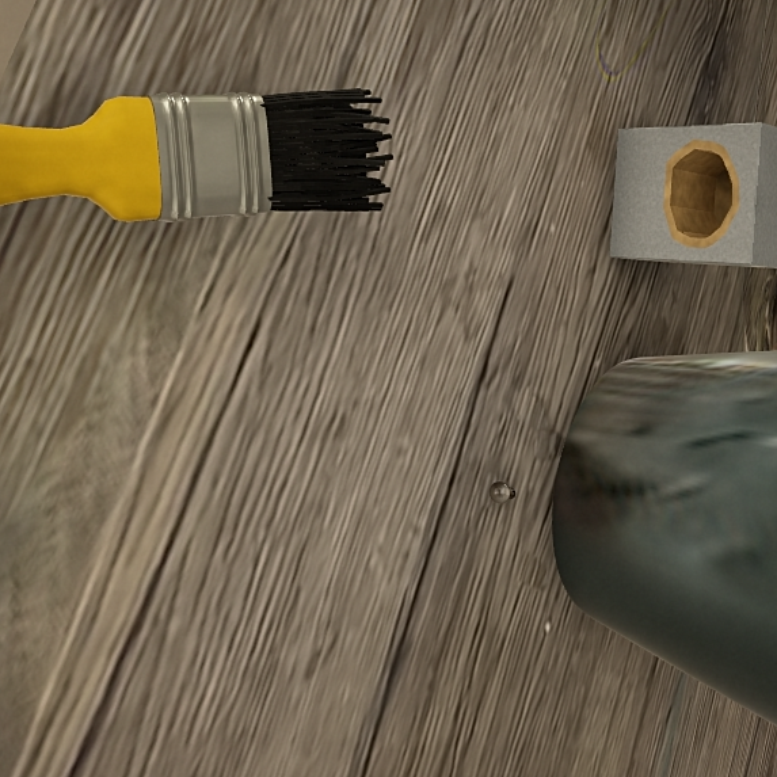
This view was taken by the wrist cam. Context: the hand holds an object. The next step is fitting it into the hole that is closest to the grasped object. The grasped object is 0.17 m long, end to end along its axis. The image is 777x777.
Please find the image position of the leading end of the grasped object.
(374, 149)
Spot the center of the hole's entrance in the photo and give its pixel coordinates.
(701, 193)
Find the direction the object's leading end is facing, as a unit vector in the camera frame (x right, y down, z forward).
[0.85, -0.09, 0.51]
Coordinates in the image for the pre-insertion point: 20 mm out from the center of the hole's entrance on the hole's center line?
(673, 188)
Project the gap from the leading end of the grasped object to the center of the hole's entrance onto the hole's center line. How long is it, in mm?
173 mm
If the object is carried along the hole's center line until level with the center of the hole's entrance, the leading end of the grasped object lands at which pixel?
(710, 205)
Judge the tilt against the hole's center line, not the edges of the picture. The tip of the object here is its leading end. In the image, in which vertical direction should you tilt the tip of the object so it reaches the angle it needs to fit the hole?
Down
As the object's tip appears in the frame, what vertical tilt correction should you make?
Tip tilted down
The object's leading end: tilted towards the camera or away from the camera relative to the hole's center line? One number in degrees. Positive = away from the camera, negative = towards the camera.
-10
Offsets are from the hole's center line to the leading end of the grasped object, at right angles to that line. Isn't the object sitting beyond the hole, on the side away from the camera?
No
